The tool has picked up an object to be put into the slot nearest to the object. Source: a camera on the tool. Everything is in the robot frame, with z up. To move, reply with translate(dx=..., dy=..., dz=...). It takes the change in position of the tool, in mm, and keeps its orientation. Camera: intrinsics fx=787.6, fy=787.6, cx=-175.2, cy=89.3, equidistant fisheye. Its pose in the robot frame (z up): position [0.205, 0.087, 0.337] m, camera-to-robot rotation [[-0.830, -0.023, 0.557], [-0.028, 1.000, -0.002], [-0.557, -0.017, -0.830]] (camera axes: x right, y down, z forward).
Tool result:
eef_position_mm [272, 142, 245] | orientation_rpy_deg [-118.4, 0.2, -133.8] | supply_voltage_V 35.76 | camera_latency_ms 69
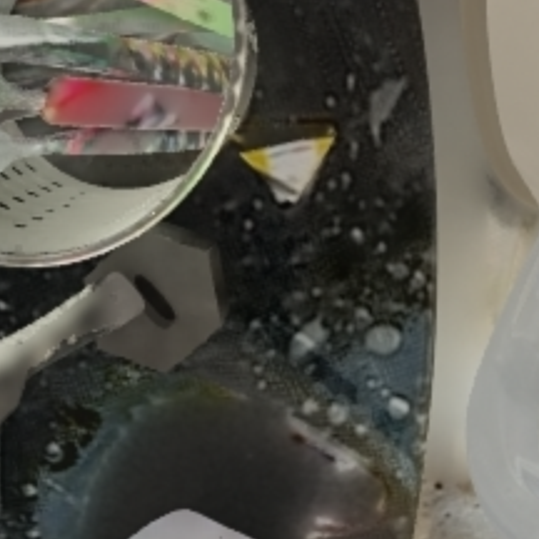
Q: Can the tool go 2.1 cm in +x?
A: translate(dx=21, dy=0, dz=0)
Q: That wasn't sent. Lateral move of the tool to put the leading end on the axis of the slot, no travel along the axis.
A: translate(dx=-6, dy=7, dz=0)
